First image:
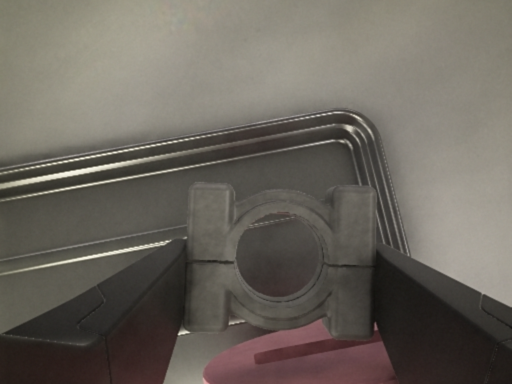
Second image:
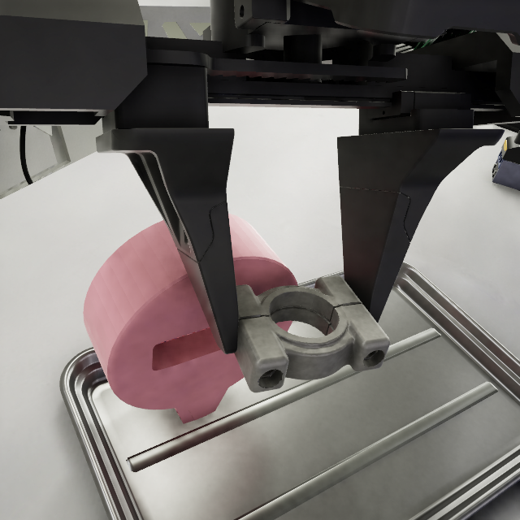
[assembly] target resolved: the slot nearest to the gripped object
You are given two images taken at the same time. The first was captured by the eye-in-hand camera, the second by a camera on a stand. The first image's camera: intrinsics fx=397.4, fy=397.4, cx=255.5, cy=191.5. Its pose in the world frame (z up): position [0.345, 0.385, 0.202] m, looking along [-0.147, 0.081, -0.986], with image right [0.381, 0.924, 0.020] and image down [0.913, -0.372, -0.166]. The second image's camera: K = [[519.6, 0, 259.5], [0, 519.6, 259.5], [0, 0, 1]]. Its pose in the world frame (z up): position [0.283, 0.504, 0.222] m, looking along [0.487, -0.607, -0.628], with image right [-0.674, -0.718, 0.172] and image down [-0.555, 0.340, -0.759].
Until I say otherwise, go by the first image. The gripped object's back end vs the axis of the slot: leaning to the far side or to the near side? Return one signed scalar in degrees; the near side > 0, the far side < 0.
5
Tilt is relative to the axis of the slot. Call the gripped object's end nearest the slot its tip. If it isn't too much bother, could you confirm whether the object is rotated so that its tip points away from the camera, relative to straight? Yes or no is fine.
Yes
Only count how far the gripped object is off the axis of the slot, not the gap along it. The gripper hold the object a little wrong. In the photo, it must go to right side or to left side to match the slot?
Right side
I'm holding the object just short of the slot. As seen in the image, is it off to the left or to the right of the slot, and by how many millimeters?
To the left, 14 mm
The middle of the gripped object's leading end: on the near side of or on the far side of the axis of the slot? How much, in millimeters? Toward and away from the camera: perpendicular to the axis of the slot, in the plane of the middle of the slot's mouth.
35 mm to the near side
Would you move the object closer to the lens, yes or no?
No
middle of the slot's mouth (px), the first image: (327, 344)
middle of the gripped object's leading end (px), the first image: (277, 332)
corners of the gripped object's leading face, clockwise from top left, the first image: (190, 323), (360, 328), (376, 343), (183, 337)
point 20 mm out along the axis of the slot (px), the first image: (316, 285)
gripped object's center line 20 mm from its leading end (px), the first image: (280, 256)
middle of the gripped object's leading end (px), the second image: (279, 292)
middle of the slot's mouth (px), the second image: (211, 340)
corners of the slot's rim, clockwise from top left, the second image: (152, 345), (267, 308), (261, 335), (151, 373)
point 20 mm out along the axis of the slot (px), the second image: (234, 376)
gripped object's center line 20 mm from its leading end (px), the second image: (300, 328)
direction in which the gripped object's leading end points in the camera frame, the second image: [-0.33, -0.57, 0.75]
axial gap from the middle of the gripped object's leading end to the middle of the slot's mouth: 13 mm
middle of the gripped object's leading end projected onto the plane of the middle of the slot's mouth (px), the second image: (261, 270)
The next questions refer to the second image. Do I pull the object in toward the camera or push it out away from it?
Push it out away from the camera, 19 mm.
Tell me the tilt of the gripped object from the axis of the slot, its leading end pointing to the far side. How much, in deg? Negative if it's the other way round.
11
